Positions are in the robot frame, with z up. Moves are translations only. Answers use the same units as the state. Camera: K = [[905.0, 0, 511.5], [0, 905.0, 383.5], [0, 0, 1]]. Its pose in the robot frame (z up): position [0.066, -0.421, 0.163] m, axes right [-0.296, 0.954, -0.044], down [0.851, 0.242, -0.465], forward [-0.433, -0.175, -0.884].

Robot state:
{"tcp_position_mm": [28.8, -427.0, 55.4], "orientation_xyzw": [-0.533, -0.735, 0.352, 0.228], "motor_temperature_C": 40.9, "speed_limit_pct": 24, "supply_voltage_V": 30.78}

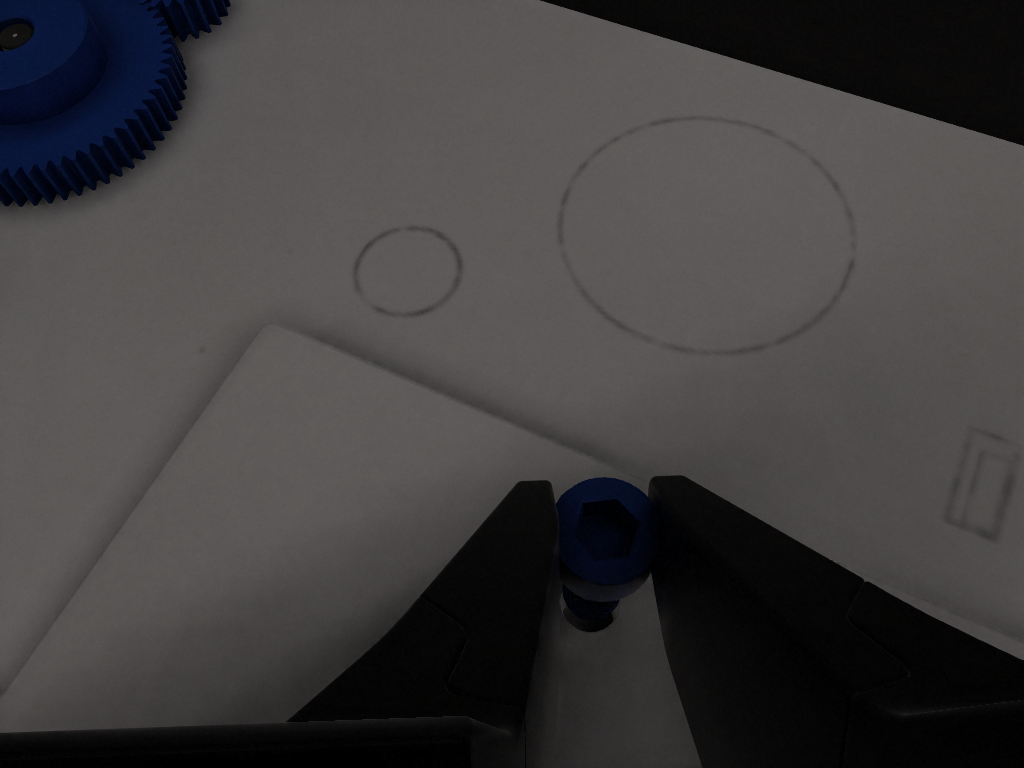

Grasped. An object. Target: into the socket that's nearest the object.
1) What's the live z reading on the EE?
55.4 mm
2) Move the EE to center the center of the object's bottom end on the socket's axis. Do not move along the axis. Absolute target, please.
[27.2, -427.2, 55.4]
